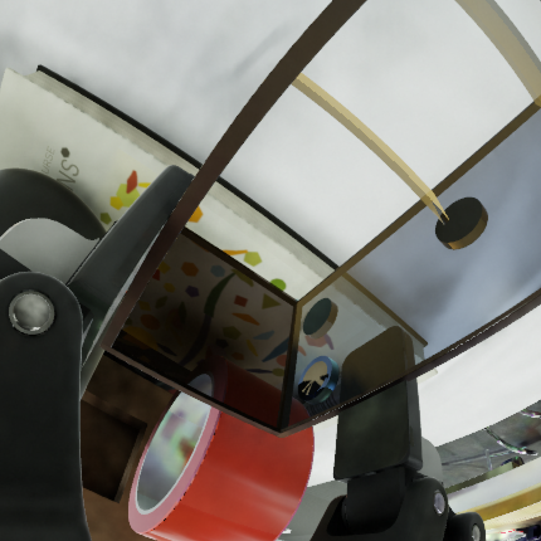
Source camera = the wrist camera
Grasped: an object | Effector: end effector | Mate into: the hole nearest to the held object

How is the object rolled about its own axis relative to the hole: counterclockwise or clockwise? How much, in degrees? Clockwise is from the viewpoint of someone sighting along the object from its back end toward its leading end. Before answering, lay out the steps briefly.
Across its leading end, its midline runs from [141, 275] to [291, 364]
Matched to the hole, that would run from [141, 274] to [291, 365]
So it's rolled about 1° counterclockwise
Answer: counterclockwise, 1 deg
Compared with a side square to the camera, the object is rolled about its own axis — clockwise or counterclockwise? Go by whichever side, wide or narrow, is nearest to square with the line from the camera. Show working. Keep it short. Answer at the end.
Across its leading end, its midline runs from [141, 275] to [291, 364]
Square to the camera, that would run from [159, 257] to [284, 387]
So it's rolled about 21° counterclockwise
Answer: counterclockwise
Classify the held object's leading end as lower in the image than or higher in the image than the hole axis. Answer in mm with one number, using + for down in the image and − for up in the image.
-11.6
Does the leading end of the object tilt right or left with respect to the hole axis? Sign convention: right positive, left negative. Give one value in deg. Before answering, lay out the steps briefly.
Leading end at [220, 323]
50 mm back along its center line: [326, 223]
If it were straight, that would be at [327, 221]
The difference has a component of 2.1 px left
At about 3.59 px/mm, that's 2.1 / 3.59 = 0.6 mm
Its back end leans asin(0.6 / 50) = 1° that way, so its leading end points right
Answer: +1
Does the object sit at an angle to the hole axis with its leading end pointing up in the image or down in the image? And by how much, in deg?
up, 1 deg
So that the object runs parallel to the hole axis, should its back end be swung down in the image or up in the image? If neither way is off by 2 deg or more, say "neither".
neither
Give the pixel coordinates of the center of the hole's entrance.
[91, 441]
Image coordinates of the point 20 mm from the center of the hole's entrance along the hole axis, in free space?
[96, 434]
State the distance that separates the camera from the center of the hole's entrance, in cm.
23.3 cm
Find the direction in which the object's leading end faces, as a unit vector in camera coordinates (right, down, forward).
[-0.57, 0.51, 0.64]
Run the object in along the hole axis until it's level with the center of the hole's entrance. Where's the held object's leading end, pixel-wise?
[112, 430]
